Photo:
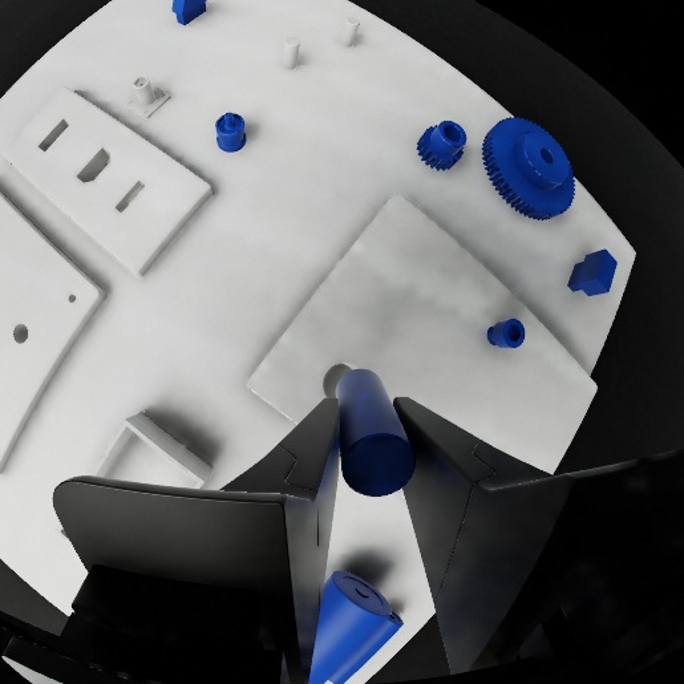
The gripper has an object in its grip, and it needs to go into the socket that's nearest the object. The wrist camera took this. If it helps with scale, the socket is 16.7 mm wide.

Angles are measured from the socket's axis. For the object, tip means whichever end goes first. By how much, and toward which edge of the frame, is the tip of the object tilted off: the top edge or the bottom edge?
14.9° toward the top edge

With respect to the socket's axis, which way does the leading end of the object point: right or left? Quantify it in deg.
8.7 deg right

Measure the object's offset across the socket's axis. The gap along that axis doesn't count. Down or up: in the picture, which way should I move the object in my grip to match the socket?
up

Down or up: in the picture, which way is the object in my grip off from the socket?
down
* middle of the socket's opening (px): [344, 384]
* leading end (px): [359, 391]
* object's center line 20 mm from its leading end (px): [365, 415]
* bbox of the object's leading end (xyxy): [335, 368, 383, 413]
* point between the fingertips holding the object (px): [360, 414]
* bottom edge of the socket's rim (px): [344, 405]
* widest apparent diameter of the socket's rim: 43 px
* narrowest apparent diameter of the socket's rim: 41 px
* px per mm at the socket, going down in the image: 2.5
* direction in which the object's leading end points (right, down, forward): [0.01, -0.20, 0.98]
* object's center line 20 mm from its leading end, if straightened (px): [377, 396]
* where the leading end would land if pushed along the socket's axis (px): [344, 386]
